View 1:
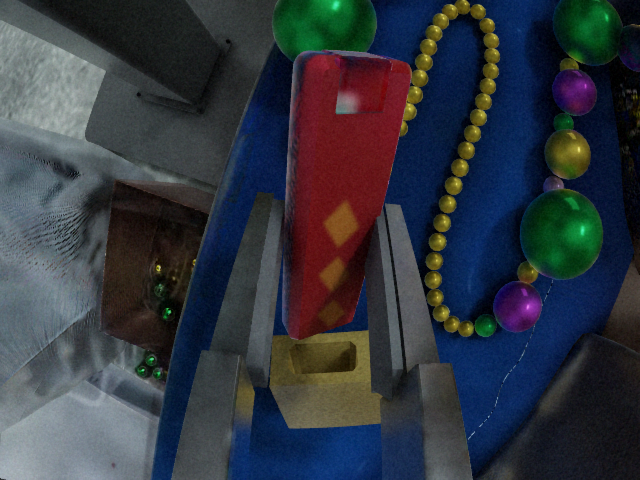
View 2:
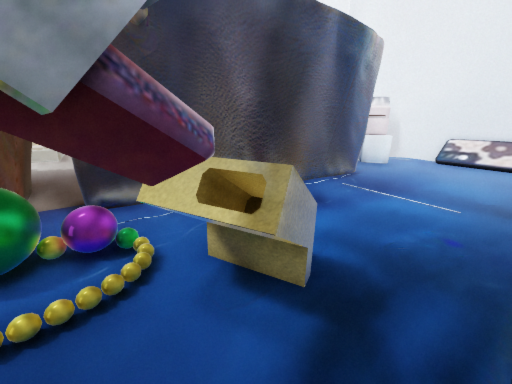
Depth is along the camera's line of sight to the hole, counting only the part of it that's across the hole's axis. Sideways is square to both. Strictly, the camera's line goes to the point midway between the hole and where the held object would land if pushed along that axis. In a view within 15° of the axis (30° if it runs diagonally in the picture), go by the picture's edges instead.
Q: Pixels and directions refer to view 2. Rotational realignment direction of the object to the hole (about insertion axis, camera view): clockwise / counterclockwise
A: clockwise
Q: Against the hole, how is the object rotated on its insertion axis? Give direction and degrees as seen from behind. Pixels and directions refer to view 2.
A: Anticlockwise 25°
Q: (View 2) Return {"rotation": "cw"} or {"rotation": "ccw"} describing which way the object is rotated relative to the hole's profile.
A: {"rotation": "ccw"}
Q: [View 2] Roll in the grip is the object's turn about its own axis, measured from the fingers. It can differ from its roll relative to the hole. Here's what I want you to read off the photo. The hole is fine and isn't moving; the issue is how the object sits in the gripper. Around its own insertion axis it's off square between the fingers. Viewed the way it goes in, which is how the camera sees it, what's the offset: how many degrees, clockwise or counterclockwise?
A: 27 degrees counterclockwise
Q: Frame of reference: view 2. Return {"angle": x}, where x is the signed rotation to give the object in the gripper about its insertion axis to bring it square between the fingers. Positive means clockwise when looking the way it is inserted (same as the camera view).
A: {"angle": 27}
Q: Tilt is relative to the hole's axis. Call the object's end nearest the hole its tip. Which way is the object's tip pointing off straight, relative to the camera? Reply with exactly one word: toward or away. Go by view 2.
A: toward
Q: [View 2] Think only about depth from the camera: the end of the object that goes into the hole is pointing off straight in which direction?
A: Toward the camera
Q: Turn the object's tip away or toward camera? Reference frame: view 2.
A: away
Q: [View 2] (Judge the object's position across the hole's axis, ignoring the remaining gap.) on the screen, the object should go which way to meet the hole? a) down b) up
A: a
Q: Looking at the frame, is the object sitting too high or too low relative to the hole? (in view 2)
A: Too high
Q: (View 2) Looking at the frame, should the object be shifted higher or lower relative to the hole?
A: Lower
